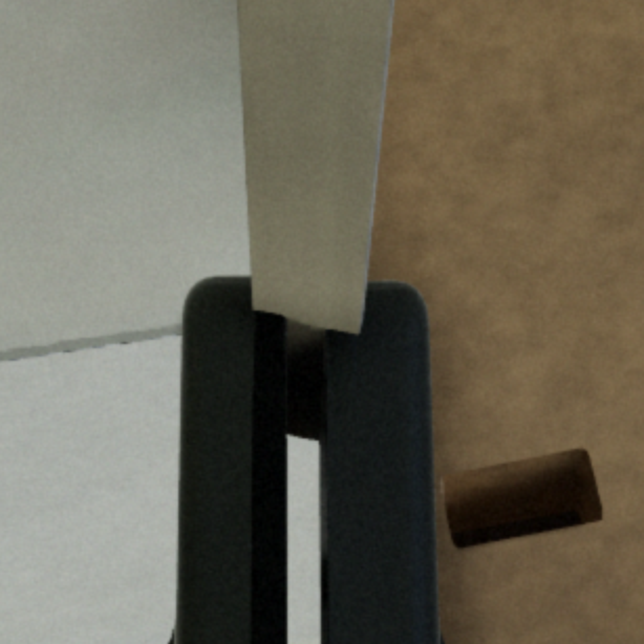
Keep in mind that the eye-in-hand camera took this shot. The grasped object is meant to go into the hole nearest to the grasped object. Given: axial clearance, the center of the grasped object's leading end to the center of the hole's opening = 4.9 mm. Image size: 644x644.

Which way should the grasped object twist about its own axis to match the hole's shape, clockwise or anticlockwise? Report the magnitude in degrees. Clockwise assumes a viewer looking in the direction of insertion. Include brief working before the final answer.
Across its leading end, its midline runs from (267, 423) to (343, 438)
Matched to the hole, that would run from (266, 436) to (343, 424)
So it's rolled about 22° clockwise
So: 22° anticlockwise

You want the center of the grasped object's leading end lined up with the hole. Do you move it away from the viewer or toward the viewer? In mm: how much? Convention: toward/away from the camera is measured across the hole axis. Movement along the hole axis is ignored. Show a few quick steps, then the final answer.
Leading end at (305, 430), hole at (520, 497)
Gap along the axis ≈ 4.9 mm
Pushed straight in, it lands at (311, 452)
Its miss has a component of 74.0 px away from the viewer
Scale that way ≈ 12.95 px/mm
Offset = 74.0 / 12.95 = 5.7 mm
So: 5.7 mm toward

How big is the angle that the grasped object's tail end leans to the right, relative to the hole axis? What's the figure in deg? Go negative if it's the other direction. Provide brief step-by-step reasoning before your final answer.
Leading end at (305, 430)
50 mm back along its center line: (315, 52)
If it were straight, that would be at (188, 52)
The difference has a component of 125.6 px to the right
At about 22.41 px/mm, that's 125.6 / 22.41 = 5.6 mm
Its tail end leans asin(5.6 / 50) = 6° that way, so its leading end points to the left
So: 6

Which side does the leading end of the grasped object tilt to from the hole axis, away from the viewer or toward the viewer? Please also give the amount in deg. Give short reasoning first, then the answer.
If it were straight, the grasped object would be seen about 21° from end-on
It's seen about 20° from end-on
Its tail end leans 21 - 20 = 1° toward the viewer, so its leading end points away from the viewer
So: 1° away

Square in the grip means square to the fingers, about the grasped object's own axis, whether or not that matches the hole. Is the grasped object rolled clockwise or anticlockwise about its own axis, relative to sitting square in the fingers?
Clockwise

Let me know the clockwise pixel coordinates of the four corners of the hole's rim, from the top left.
(438, 476), (587, 446), (605, 519), (453, 549)
